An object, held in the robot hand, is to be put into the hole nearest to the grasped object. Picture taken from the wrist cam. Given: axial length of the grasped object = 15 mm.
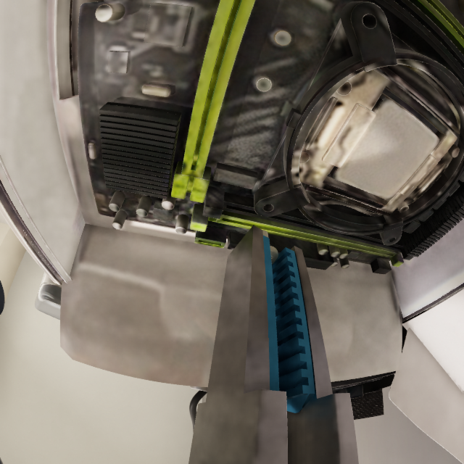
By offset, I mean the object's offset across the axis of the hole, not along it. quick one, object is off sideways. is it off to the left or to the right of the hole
to the left

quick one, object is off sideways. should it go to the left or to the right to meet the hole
to the right

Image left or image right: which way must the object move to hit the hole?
Image right
